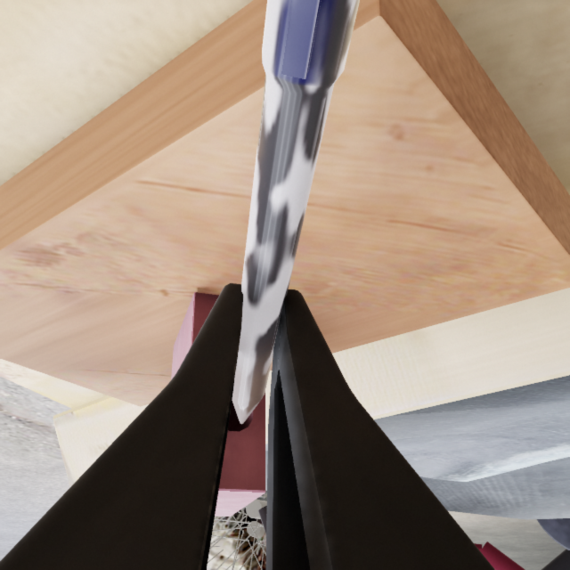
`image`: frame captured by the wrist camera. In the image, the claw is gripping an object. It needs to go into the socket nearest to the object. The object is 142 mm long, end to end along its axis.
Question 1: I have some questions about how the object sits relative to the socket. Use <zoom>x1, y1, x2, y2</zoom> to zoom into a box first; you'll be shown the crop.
<zoom>170, 370, 330, 530</zoom>
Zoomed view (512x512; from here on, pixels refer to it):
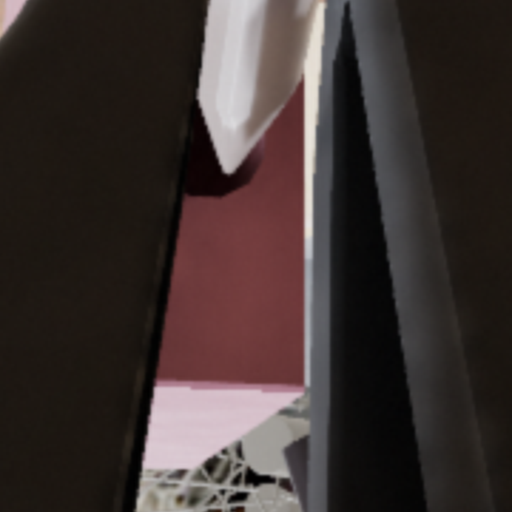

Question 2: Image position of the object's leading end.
(228, 168)

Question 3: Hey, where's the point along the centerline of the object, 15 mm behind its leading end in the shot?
(245, 71)

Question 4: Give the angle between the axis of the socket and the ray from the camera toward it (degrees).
21.1 deg

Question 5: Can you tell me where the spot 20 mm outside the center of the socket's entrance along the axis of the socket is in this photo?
(265, 59)

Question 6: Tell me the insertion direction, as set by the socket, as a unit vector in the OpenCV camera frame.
[-0.29, 0.46, 0.84]

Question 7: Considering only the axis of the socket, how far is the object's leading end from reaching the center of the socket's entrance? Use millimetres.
15.1 mm

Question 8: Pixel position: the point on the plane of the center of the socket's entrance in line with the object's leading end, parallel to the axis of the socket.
(185, 218)

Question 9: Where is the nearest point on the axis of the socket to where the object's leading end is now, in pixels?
(250, 79)

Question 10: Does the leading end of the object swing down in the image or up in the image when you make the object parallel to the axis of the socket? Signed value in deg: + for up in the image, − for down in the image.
+10.0

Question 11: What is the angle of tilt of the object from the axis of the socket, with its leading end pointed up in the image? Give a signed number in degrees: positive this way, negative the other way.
-10.0

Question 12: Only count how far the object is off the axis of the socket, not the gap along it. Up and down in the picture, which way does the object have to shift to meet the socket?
Up

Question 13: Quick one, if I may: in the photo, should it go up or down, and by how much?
Up, 7.1 mm

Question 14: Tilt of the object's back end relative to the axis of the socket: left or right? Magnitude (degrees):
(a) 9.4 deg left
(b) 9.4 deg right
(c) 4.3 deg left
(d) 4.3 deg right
a

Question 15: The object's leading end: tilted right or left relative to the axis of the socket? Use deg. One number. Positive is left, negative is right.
-9.4
